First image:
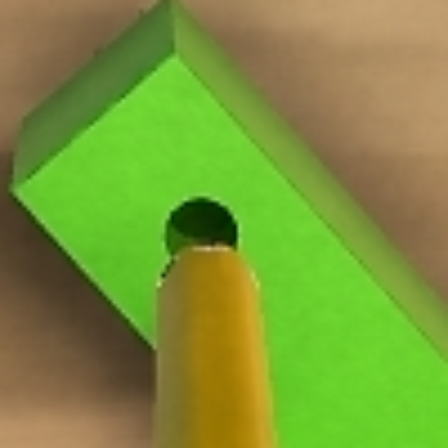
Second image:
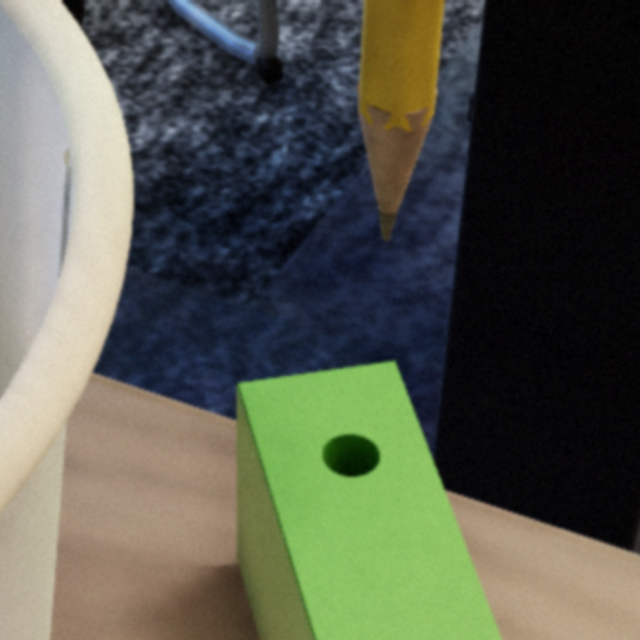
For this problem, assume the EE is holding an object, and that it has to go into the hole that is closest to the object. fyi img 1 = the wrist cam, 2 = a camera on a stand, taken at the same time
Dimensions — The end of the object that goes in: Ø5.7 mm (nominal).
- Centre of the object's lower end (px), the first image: (205, 244)
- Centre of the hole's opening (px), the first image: (201, 234)
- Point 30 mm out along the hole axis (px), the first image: (208, 324)
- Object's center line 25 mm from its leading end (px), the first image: (209, 321)
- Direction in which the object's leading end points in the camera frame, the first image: [0.00, -0.24, 0.97]
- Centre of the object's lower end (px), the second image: (386, 239)
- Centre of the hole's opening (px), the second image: (351, 455)
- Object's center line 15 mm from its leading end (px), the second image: (395, 112)
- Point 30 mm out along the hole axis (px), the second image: (365, 241)
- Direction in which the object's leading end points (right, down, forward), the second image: [-0.10, 0.66, 0.74]
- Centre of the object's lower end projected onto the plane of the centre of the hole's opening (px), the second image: (371, 423)
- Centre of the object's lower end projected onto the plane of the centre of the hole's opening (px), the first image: (199, 172)
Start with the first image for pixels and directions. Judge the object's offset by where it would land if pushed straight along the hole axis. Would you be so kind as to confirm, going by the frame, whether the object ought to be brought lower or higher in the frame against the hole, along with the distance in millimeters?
Lower, 5.4 mm
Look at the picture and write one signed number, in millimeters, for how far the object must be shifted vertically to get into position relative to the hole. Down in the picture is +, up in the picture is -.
+5.4 mm
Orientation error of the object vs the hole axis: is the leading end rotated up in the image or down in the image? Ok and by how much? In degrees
0.9 degrees down
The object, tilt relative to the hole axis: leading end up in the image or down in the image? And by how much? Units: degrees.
0.9 degrees down
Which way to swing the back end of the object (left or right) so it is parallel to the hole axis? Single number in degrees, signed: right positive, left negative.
0.5
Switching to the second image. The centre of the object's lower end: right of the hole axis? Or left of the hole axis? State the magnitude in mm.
2.0 mm right
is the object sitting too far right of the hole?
yes
